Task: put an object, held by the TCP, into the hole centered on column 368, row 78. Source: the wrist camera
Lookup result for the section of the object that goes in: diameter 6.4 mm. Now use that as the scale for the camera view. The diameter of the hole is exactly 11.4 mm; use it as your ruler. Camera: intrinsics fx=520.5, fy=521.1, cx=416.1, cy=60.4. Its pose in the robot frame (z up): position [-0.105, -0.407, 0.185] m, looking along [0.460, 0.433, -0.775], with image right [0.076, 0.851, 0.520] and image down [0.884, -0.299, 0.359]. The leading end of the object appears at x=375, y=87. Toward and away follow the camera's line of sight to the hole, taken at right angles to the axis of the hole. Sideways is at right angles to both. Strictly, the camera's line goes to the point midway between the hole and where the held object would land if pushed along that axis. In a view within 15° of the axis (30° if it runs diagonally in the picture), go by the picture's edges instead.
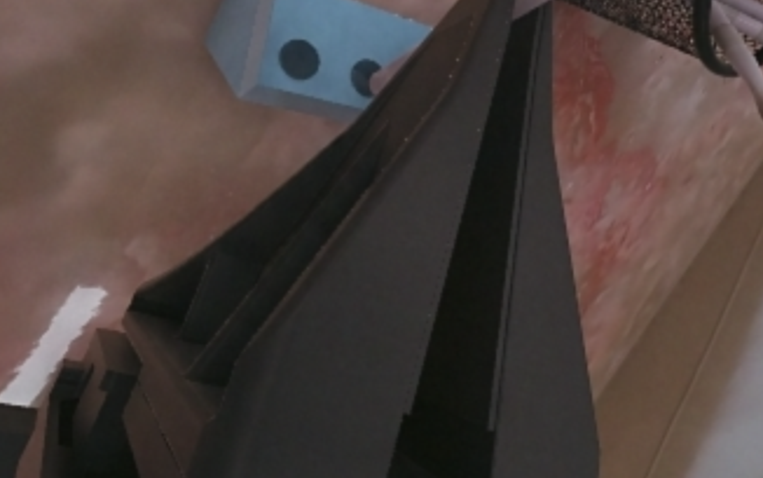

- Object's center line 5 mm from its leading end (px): x=385, y=81
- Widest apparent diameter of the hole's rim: 40 px
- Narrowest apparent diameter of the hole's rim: 34 px
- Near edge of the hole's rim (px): x=352, y=85
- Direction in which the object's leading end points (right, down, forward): [-0.56, 0.35, 0.75]
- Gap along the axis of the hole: 12.9 mm
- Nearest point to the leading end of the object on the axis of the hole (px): x=390, y=67
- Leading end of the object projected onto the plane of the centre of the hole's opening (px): x=353, y=97
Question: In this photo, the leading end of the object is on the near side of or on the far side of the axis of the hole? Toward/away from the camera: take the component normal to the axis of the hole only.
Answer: Near side
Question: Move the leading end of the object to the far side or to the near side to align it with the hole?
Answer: Far side
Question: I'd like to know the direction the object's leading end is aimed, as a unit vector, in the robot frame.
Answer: [0.61, -0.26, -0.75]
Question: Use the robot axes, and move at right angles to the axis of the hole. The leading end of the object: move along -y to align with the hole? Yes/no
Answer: No
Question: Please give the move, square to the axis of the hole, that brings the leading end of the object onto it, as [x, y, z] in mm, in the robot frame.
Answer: [-2.4, 6.7, -3.2]
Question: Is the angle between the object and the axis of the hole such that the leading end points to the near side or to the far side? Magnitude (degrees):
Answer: Hard to tell from this view: probably between 13° to the near side and 16° to the far side. I'd look again from closer, or from another side.
